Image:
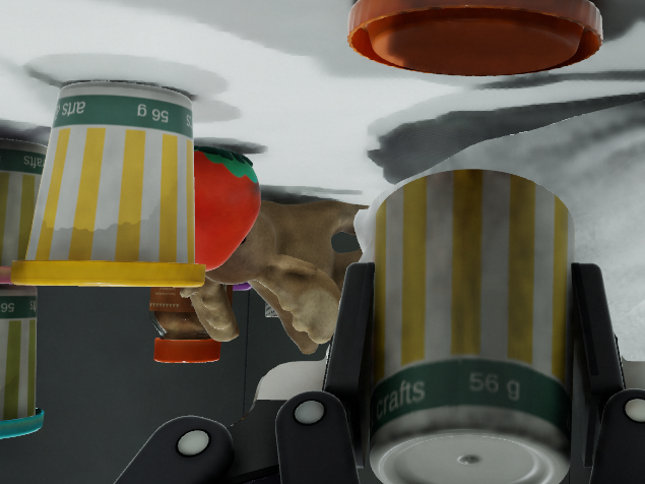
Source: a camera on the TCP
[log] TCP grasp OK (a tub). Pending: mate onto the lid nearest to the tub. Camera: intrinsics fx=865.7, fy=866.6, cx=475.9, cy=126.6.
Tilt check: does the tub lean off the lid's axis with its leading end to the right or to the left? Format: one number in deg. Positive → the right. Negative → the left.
0
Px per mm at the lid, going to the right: 4.9
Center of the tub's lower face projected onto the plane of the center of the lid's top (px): (475, 84)
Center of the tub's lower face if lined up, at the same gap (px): (472, 226)

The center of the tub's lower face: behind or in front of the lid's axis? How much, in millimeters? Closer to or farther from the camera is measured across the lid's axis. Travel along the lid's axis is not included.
Behind, 28 mm

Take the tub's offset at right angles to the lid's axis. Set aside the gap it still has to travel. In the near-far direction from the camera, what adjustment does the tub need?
Move it nearer the camera.

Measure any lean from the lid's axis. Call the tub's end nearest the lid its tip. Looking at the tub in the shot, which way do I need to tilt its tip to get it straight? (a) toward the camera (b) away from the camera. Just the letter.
a

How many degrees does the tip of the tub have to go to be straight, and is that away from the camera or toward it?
33°, toward the camera
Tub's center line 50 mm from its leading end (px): (470, 449)
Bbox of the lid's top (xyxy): [370, 20, 577, 76]
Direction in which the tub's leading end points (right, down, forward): [0.01, -0.72, 0.69]
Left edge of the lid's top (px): (371, 50)
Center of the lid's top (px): (474, 52)
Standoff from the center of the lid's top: 35 mm

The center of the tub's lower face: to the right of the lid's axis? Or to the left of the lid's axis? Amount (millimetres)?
0 mm
